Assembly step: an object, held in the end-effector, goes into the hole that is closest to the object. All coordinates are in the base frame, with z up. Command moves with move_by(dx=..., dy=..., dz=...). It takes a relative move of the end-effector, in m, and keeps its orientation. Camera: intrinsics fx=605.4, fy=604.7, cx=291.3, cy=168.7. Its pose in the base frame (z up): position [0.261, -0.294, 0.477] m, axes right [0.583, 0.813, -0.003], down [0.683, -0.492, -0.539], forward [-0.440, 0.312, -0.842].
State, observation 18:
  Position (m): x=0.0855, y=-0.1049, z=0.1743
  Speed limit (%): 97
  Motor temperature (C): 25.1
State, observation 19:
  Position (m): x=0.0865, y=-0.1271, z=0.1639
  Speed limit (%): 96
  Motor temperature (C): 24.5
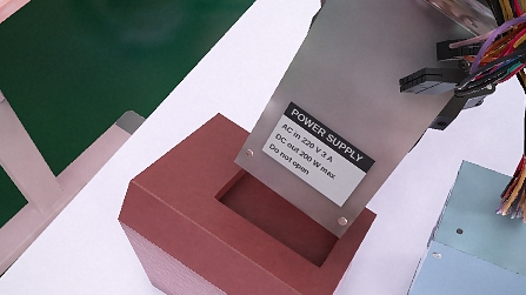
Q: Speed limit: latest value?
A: 96%

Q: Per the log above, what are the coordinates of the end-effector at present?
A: x=0.0865, y=-0.1271, z=0.1639

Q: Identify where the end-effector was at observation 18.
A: x=0.0855, y=-0.1049, z=0.1743

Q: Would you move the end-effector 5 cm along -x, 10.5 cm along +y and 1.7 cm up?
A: move_by(dx=-0.0500, dy=0.1050, dz=0.0170)
